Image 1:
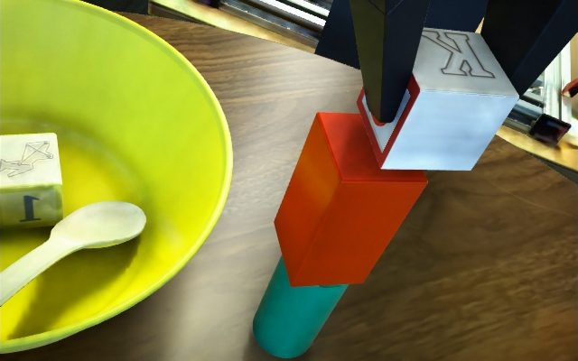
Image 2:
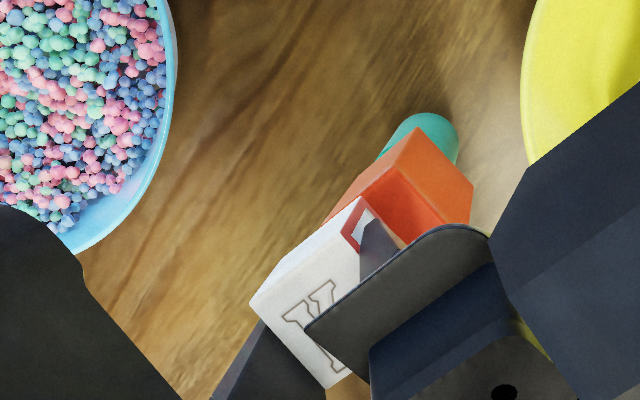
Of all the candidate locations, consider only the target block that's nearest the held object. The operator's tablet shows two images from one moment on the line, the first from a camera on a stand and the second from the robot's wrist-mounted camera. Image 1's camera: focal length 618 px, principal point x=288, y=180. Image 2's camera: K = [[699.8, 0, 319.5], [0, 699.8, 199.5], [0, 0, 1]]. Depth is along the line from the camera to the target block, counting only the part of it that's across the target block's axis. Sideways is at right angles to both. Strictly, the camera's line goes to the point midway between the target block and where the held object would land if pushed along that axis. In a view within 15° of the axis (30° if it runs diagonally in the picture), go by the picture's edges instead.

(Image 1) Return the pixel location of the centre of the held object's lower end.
x=411, y=136
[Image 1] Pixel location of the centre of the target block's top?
x=372, y=145
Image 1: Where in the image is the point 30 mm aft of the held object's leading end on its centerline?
x=453, y=59
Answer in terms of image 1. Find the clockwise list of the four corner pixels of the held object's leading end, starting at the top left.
x=355, y=102, x=439, y=106, x=470, y=171, x=380, y=170
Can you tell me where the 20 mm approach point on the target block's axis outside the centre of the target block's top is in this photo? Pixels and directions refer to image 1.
x=396, y=98
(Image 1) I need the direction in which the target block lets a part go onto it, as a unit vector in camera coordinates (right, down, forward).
[-0.25, 0.63, 0.73]
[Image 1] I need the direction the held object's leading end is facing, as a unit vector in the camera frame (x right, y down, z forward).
[-0.23, 0.65, 0.73]
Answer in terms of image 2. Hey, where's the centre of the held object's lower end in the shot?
x=354, y=266
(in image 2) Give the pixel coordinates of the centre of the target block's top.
x=389, y=238
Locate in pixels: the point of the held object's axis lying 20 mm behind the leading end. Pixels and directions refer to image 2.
x=340, y=297
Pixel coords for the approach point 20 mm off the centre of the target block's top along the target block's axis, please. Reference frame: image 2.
x=377, y=264
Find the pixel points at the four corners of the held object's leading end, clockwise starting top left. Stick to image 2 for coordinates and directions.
x=281, y=258, x=361, y=194, x=430, y=275, x=348, y=334
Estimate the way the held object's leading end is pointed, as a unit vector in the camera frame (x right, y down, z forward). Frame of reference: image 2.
[0.22, -0.28, 0.93]
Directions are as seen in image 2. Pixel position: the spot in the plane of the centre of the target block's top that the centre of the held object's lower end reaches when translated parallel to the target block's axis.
x=358, y=259
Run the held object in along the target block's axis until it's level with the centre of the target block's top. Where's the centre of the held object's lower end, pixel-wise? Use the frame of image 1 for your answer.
x=404, y=147
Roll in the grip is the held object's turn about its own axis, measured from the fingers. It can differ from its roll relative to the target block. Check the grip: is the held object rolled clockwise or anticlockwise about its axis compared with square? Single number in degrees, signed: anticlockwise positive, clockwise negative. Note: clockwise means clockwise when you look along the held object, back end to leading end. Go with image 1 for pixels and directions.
-1
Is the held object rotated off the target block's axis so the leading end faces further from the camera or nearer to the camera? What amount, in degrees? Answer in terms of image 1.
0°
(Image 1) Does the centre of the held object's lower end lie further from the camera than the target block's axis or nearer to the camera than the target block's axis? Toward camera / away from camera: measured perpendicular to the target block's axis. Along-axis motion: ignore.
Further
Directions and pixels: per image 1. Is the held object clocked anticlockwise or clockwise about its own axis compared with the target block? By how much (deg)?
Clockwise, 1°
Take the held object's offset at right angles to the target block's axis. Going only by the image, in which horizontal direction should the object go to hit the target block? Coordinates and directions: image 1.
Leftward
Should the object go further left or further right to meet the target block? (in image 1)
left
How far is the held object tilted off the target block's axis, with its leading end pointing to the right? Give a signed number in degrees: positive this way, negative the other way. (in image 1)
+1
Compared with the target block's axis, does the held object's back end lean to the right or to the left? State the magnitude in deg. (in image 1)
Left, 1°
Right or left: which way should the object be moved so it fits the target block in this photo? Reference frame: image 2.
right
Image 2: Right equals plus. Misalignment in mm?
-5 mm
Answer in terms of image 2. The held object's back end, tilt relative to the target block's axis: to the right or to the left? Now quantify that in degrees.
Right, 1°
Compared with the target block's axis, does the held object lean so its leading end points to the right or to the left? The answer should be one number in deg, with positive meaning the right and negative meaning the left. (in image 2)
-1
